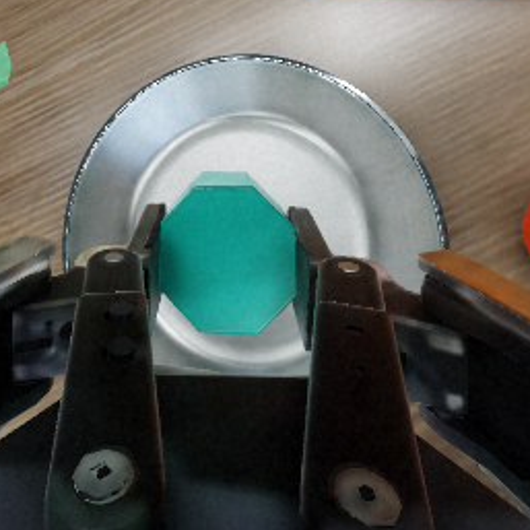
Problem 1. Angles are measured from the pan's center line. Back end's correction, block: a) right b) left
b

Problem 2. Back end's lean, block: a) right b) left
a

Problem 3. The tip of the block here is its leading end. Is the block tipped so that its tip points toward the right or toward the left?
Its tip points toward the left.

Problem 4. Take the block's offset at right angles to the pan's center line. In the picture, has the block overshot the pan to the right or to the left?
It has overshot to the left.

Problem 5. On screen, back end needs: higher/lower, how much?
Higher, 14°

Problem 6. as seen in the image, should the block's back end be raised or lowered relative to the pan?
it should be raised.
